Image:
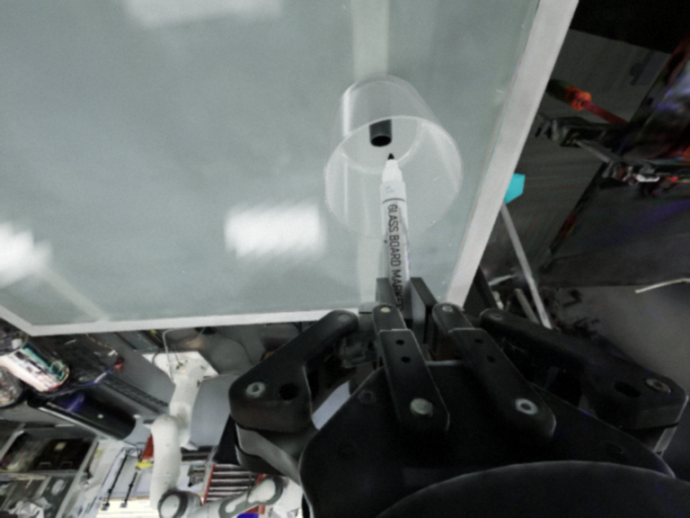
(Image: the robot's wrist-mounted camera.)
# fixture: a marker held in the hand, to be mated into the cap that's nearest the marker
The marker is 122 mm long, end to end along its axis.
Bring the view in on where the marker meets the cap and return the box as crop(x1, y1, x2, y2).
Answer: crop(340, 110, 440, 210)
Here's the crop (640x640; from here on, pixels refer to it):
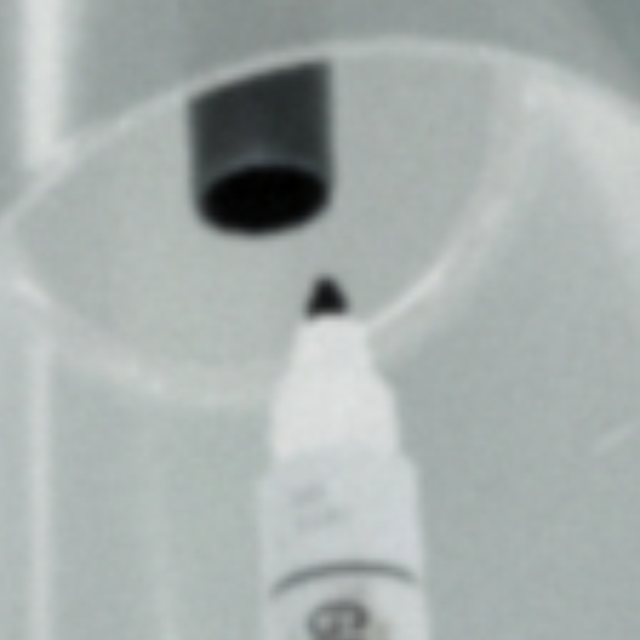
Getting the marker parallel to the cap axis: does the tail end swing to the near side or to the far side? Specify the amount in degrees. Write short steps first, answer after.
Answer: Leading end at (325, 279)
30 mm back along its center line: (340, 535)
If it were straight, that would be at (339, 550)
The difference has a component of 13.0 px to the near side
At about 3.55 px/mm, that's 13.0 / 3.55 = 3.7 mm
Its tail end leans asin(3.7 / 30) = 7° that way, so its leading end points to the far side
Final answer: far side, 7 degrees
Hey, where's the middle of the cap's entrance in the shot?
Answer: (263, 199)
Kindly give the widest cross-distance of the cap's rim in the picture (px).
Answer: 125 px
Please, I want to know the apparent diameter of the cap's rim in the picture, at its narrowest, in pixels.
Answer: 67 px
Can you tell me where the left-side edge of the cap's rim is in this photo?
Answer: (201, 206)
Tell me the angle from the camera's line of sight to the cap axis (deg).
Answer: 59 degrees
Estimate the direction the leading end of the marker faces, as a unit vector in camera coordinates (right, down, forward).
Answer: [-0.01, -0.96, 0.27]
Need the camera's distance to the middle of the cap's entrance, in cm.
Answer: 21.5 cm
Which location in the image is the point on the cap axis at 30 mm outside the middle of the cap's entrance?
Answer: (275, 461)
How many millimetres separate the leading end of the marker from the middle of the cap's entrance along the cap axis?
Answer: 11.4 mm
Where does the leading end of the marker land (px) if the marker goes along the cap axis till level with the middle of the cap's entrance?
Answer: (320, 179)
